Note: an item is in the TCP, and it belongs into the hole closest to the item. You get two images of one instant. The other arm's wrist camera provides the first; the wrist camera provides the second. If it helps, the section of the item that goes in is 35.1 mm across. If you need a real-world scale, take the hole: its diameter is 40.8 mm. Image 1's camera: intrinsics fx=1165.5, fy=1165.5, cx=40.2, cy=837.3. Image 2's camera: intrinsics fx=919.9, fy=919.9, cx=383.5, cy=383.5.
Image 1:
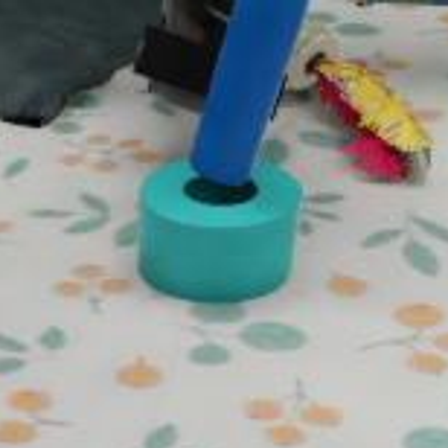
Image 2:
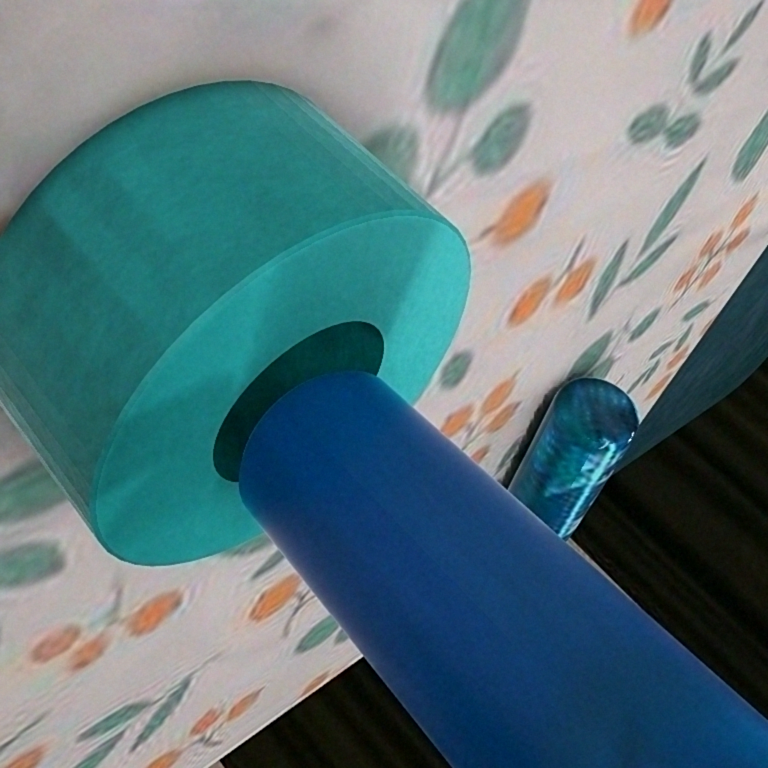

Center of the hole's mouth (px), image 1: (220, 189)
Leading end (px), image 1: (217, 173)
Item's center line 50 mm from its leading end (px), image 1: (250, 69)
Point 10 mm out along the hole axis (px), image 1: (222, 169)
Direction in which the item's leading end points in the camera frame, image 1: [-0.23, 0.67, 0.71]
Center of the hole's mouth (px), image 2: (302, 404)
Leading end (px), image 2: (314, 442)
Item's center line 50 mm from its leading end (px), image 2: (485, 623)
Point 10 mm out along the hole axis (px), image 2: (334, 440)
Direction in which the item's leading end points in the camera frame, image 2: [-0.58, -0.52, 0.63]
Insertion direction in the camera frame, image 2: [-0.64, -0.65, 0.40]
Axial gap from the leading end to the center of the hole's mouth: 7.1 mm
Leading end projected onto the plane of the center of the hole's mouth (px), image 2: (291, 417)
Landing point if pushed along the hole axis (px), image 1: (216, 187)

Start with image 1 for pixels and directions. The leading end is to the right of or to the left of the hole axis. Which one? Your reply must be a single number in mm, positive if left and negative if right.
2.4

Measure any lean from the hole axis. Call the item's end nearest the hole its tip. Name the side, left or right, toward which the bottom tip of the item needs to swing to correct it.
right

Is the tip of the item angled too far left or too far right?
Too far left

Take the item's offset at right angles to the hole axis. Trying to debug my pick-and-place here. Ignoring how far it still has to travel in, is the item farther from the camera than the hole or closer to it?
Farther

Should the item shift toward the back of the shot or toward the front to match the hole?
Toward the front

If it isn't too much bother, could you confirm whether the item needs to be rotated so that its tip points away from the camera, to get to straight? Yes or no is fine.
Yes

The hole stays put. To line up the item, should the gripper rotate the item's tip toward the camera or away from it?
Rotate the tip 7° away from the camera.

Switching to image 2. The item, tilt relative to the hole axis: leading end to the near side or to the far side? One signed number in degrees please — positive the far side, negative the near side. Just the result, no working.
16

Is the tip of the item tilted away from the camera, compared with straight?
Yes
